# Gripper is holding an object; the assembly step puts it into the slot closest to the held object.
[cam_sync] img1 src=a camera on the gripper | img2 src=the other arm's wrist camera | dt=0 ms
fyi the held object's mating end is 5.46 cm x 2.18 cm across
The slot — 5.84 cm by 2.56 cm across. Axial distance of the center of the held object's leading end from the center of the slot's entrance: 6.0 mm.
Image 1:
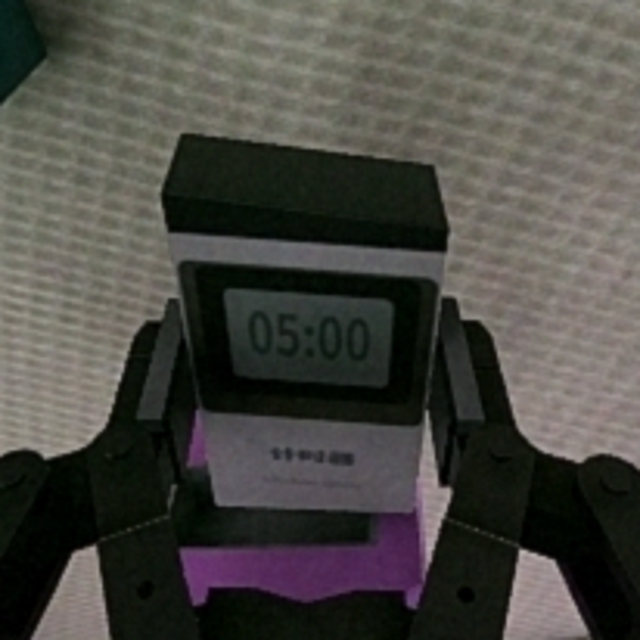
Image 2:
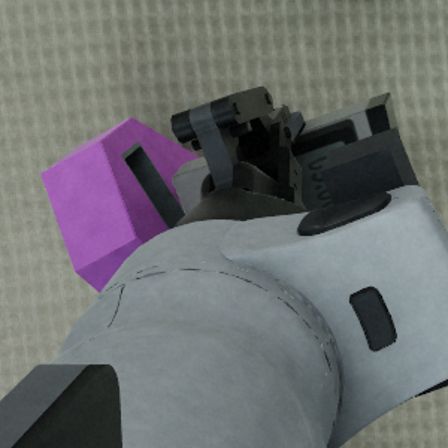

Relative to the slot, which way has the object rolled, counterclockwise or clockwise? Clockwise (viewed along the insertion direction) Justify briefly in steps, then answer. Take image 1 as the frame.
Across its leading end, its midline runs from [219, 471] to [410, 478]
Matched to the slot, that would run from [220, 467] to [410, 481]
So it's rolled about 2° counterclockwise
Answer: Counterclockwise

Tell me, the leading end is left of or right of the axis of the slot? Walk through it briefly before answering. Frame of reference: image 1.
Leading end at [314, 474], slot at [267, 502]
Gap along the axis ≈ 6.0 mm
Pushed straight in, it lands at [318, 487]
Its miss has a component of 53.0 px right
Scale that way ≈ 3.51 px/mm
Offset = 53.0 / 3.51 = 15.1 mm
Answer: Right

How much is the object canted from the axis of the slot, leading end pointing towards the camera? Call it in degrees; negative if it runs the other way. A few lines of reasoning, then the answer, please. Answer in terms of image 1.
Leading end at [314, 474]
50 mm back along its center line: [319, 354]
If it were straight, that would be at [277, 350]
The difference has a component of 14.0 px towards the camera
At about 2.96 px/mm, that's 14.0 / 2.96 = 4.7 mm
Its tail end leans asin(4.7 / 50) = 5° that way, so its leading end points away from the camera
Answer: -5
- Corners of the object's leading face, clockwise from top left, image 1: [224, 438], [406, 444], [414, 514], [214, 506]
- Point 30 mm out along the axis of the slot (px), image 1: [242, 435]
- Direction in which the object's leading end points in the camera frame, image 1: [0.00, 0.80, 0.60]
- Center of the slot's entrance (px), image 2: [166, 205]
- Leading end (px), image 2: [197, 223]
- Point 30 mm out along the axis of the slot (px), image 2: [222, 174]
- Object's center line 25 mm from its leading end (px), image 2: [247, 207]
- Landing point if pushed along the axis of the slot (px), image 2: [186, 229]

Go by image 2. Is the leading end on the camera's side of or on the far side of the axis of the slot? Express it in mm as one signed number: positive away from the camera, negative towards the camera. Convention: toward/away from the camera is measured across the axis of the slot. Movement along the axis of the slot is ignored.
6.1

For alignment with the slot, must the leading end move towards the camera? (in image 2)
Yes
